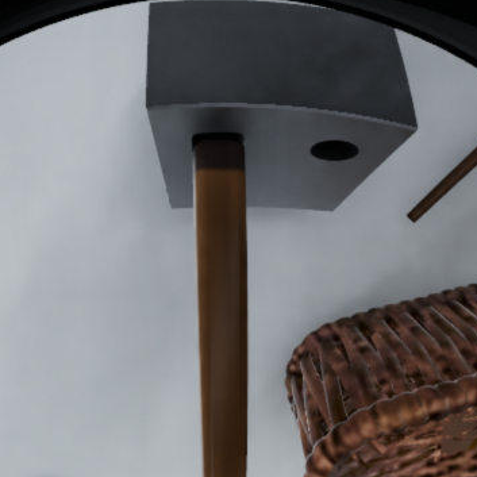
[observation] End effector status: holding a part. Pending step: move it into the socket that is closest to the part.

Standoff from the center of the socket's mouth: 2 mm
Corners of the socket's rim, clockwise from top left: (191, 133), (245, 132), (241, 154), (192, 155)
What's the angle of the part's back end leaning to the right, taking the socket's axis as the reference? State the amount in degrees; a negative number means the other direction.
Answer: -1
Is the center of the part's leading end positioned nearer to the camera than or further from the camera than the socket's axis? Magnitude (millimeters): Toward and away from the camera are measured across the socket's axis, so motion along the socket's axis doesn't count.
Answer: 2 mm nearer
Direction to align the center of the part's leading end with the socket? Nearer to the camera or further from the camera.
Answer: Further
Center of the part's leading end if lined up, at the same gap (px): (218, 153)
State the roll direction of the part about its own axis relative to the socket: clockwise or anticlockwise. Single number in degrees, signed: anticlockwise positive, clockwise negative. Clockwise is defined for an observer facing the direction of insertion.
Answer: -5
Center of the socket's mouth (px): (217, 144)
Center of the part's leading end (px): (217, 147)
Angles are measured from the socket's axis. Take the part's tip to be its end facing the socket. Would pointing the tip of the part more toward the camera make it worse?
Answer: Yes
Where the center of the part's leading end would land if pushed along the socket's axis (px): (217, 137)
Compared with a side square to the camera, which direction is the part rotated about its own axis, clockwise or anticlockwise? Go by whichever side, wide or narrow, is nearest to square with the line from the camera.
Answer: Clockwise
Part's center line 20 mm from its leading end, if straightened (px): (222, 262)
